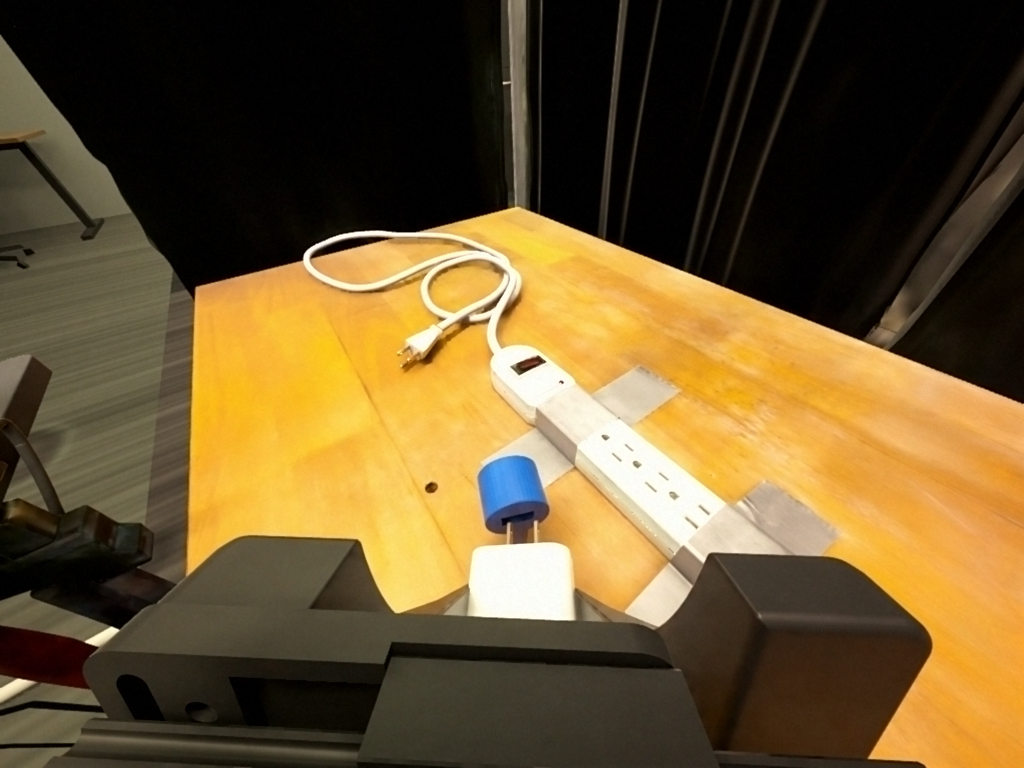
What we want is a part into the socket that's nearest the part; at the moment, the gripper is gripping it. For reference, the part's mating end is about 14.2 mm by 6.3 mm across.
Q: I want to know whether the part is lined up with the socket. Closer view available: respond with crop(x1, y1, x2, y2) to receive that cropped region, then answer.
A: crop(440, 470, 590, 620)
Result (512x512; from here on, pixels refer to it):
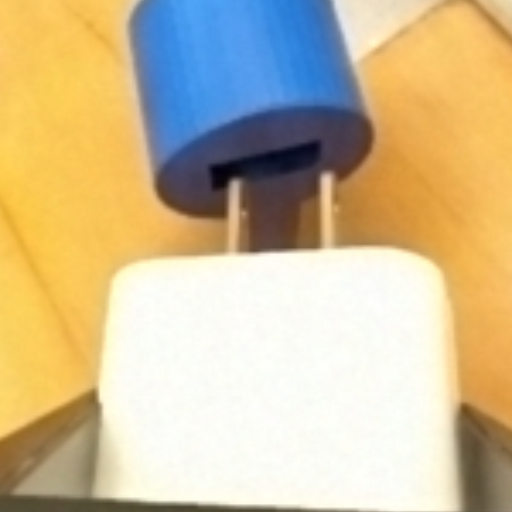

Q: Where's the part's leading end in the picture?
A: (285, 179)

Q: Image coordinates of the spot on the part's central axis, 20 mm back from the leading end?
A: (282, 333)

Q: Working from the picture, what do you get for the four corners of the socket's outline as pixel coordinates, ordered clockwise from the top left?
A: (208, 165), (321, 139), (321, 165), (212, 191)

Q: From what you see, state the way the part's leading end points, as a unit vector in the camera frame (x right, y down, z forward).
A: [0.04, -0.66, 0.75]

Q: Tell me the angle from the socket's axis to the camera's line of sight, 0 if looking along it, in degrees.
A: 66

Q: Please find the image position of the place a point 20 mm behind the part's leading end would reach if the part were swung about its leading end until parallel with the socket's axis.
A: (323, 330)

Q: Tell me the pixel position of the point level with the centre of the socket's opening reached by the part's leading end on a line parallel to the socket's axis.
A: (281, 163)

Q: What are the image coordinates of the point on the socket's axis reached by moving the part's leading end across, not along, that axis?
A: (270, 181)

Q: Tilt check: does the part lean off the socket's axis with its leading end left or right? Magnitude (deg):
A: 15° right

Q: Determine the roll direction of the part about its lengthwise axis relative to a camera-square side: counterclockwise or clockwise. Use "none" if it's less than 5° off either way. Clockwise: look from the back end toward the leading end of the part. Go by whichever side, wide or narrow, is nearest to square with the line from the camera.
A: counterclockwise

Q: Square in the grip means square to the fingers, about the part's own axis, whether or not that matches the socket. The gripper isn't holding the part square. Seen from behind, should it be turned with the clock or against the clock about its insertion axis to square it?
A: It should be turned with the clock.

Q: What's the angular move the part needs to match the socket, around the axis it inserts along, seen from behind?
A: 11 degrees clockwise

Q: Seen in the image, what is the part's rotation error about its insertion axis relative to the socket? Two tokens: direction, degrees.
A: anticlockwise 11

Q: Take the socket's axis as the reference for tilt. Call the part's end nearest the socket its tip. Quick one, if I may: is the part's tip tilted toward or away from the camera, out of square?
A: Away

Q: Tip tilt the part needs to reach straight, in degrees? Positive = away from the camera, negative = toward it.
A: -4°
